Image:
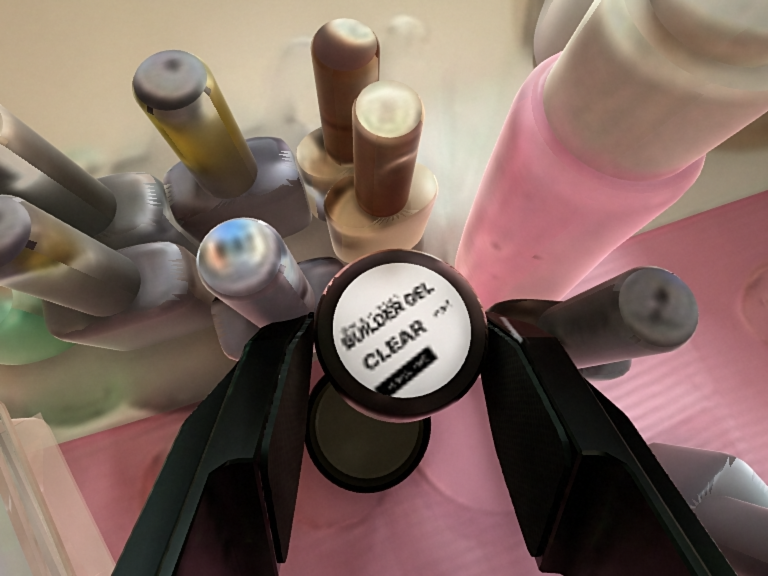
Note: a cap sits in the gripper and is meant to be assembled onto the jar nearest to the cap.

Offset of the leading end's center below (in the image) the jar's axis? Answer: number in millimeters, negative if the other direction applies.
-19.6
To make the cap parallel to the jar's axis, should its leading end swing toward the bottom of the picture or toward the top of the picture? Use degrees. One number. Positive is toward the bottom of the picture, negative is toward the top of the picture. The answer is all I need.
-5.2
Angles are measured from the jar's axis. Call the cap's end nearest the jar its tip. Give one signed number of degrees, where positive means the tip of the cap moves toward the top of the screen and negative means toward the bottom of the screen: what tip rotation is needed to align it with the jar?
5.2
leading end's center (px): [397, 342]
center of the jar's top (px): [366, 424]
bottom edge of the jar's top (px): [366, 494]
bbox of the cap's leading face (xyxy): [320, 272, 472, 422]
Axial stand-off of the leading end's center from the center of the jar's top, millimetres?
Hard to tell when looking along the axis: about 10 to 22 mm. A side view would help.
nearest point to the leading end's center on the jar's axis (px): [366, 428]
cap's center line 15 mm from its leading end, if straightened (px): [402, 334]
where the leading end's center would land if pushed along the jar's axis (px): [394, 348]
